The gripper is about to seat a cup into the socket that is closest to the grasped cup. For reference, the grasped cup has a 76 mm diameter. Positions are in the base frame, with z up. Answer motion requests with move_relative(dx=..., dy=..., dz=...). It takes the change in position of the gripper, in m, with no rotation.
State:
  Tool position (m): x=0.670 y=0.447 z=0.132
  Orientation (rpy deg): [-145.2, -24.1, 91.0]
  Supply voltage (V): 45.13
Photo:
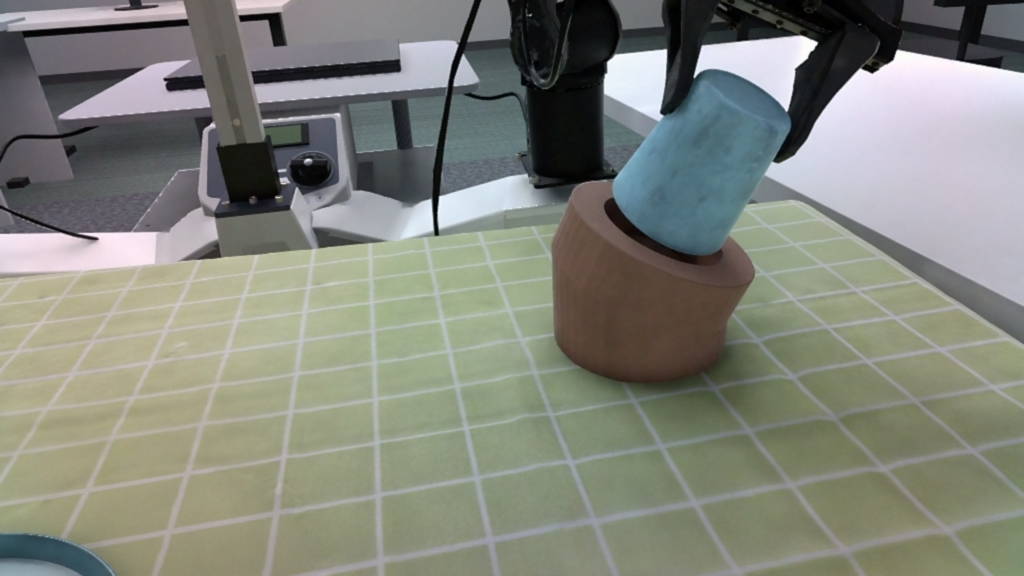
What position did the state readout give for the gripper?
x=0.670 y=0.447 z=0.132
